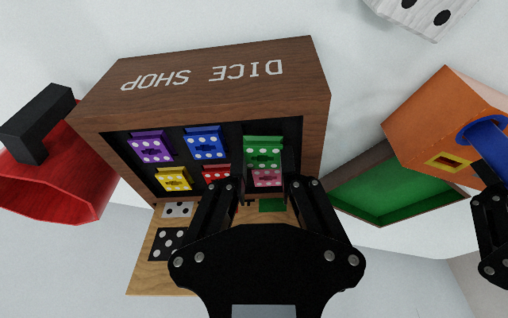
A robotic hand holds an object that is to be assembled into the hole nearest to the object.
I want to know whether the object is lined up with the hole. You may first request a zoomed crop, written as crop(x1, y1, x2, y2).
crop(230, 80, 330, 180)
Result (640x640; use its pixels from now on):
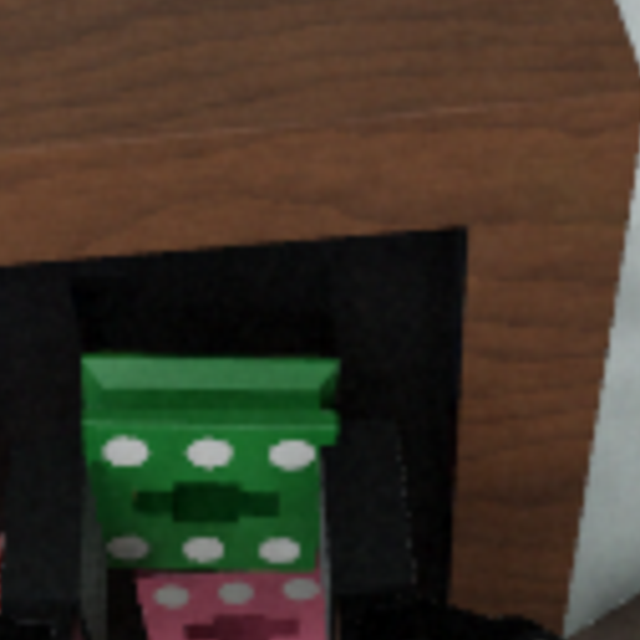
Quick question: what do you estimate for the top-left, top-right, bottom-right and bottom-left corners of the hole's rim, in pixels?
[66, 278], [331, 256], [339, 440], [106, 456]
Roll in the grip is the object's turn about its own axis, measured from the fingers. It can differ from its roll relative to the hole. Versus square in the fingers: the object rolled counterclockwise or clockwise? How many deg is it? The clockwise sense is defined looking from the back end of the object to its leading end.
Clockwise, 5.8 deg
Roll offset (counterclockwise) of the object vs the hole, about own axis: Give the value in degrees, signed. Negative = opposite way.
-7.6
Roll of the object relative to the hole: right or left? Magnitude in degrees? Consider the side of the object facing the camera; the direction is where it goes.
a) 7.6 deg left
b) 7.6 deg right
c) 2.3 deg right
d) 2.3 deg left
b
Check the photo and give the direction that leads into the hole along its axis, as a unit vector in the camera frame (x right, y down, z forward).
[0.03, -0.76, 0.65]
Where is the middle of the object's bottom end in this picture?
[206, 422]
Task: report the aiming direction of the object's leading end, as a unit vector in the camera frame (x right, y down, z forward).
[0.02, -0.80, 0.60]
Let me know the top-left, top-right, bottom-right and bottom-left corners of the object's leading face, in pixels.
[90, 342], [330, 346], [308, 492], [97, 488]
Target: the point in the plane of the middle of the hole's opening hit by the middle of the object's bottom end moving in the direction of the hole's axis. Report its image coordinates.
[206, 363]
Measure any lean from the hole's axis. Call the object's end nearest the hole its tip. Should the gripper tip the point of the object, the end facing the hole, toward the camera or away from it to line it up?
Away from it
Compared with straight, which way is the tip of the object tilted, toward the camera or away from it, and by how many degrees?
Toward the camera, 3.7°
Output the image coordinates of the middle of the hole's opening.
[210, 364]
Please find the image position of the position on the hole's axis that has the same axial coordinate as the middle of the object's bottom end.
[210, 422]
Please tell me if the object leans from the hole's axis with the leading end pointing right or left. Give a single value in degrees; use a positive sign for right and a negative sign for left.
-0.3
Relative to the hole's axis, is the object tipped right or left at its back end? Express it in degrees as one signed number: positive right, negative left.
+0.3
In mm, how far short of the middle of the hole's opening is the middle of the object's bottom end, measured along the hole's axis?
9.1 mm
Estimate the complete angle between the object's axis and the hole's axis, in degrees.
3.7 deg
